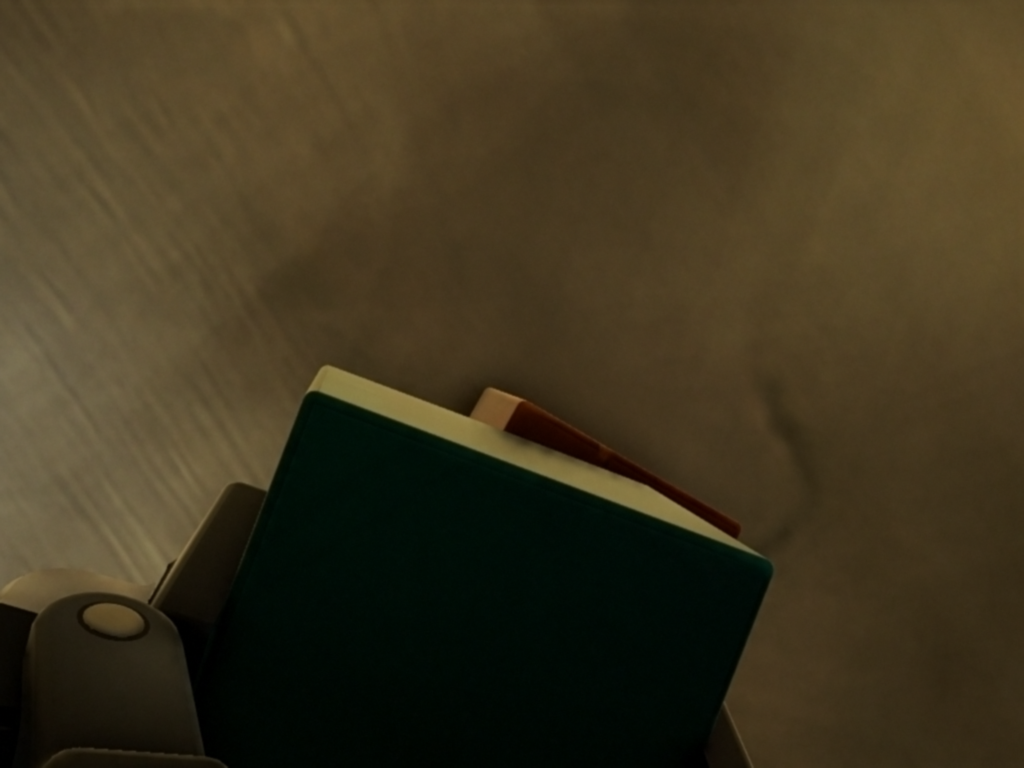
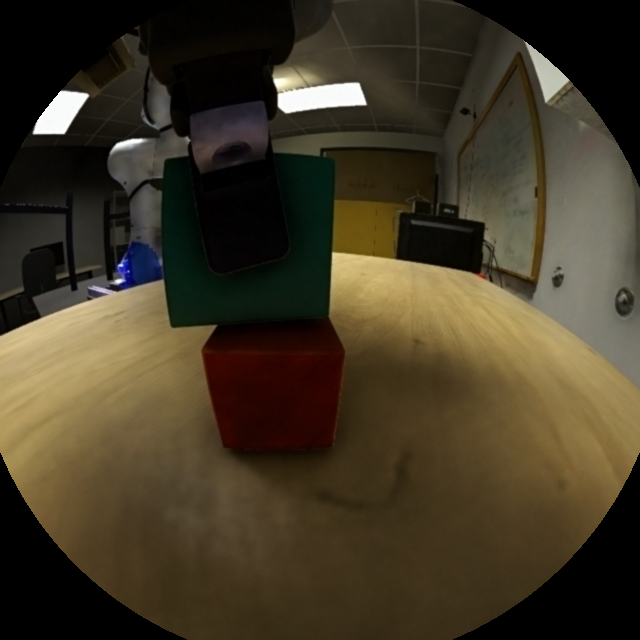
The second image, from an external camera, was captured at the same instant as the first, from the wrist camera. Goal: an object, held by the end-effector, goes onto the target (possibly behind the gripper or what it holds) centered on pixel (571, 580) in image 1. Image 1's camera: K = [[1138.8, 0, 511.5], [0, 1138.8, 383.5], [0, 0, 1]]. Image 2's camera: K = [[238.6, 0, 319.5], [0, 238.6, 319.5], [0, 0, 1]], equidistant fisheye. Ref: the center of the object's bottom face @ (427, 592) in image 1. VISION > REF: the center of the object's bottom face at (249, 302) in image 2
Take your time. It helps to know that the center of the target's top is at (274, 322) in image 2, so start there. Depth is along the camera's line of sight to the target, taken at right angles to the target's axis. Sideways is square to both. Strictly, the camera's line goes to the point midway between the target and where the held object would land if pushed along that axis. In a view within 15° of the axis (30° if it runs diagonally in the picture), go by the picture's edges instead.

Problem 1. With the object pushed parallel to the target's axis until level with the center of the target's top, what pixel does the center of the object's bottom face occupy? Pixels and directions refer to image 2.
(249, 306)
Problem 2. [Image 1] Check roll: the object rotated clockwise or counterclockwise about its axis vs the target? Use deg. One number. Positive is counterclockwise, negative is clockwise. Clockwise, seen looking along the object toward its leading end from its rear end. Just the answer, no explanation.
+9
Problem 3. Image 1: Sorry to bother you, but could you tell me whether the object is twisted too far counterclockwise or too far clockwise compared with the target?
Counterclockwise
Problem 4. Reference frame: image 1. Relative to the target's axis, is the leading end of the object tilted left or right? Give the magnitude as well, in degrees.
right, 2 deg
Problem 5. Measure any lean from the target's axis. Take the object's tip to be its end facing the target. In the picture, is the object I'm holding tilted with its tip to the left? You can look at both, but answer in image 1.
No
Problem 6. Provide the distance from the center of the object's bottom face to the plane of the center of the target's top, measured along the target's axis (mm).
2 mm
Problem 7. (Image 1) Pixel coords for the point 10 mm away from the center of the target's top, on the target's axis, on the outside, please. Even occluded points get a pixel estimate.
(586, 597)
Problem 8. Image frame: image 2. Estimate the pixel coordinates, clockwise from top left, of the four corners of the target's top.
(230, 304), (325, 305), (347, 349), (197, 349)
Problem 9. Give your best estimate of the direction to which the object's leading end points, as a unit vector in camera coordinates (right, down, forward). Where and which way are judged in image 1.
[-0.13, -0.07, 0.99]
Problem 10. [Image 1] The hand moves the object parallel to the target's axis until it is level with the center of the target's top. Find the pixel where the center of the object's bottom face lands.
(426, 590)
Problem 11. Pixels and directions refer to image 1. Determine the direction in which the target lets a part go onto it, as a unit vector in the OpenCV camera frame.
[-0.15, -0.06, 0.99]
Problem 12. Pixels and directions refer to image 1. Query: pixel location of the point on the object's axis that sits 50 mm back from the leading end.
(455, 720)
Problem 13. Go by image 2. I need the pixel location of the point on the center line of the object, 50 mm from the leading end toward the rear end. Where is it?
(249, 174)
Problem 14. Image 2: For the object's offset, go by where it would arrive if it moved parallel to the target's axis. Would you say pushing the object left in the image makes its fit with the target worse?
Yes
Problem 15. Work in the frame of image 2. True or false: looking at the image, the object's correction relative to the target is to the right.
True
